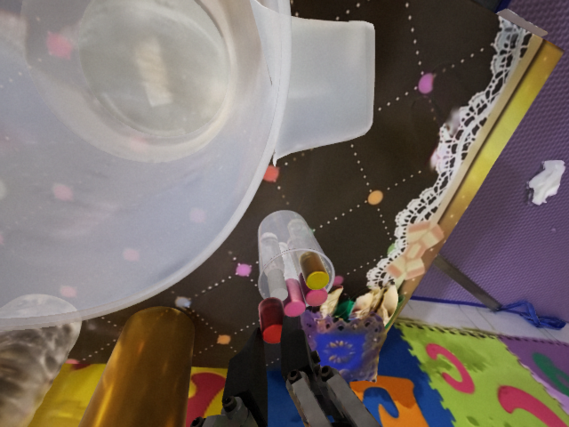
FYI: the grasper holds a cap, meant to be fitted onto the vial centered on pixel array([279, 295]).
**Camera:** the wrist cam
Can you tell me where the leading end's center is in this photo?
(270, 306)
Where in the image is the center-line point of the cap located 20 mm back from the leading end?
(274, 330)
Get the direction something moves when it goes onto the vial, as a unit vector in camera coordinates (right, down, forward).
[-0.16, -0.47, 0.87]
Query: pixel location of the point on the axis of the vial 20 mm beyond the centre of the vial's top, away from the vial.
(283, 317)
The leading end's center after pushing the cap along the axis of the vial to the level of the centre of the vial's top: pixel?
(269, 299)
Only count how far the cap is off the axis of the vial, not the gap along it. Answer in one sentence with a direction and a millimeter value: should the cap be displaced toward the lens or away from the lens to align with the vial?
It should be displaced 2 mm toward the lens.
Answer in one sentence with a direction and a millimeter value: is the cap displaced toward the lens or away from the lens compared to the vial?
It is displaced 2 mm away from the lens.
